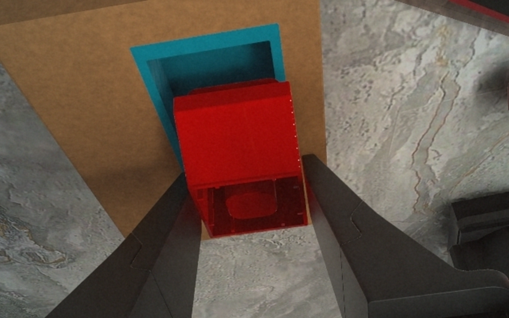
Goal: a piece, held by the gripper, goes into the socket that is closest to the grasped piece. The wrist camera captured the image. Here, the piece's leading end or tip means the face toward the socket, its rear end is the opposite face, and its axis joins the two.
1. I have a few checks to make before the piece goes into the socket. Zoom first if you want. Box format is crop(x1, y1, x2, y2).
crop(70, 10, 360, 300)
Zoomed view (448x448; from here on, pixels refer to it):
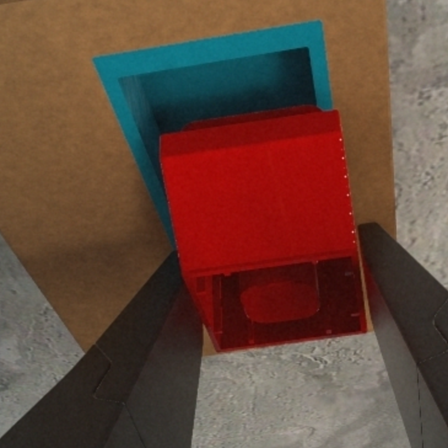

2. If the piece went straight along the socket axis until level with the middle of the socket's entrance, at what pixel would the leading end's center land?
(272, 199)

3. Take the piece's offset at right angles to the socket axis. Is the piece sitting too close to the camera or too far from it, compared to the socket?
Too far

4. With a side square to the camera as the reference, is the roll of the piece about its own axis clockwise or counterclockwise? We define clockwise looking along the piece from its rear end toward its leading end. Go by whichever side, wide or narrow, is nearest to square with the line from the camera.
counterclockwise

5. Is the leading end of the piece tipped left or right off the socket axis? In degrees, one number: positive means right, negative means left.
1.2

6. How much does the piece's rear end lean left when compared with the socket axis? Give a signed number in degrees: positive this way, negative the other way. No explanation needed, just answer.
1.2

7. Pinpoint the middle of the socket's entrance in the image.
(243, 177)

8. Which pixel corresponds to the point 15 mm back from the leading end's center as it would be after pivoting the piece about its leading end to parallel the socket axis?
(279, 266)

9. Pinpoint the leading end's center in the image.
(272, 204)

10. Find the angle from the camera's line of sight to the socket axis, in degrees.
52.1

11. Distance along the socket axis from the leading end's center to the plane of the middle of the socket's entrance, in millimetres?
1 mm

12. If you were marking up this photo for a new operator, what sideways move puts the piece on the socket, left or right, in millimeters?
Left, 5 mm

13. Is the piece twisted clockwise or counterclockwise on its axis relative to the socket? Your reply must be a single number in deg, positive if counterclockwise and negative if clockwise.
0.2

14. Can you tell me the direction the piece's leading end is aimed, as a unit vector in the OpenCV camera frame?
[-0.08, -0.83, 0.56]
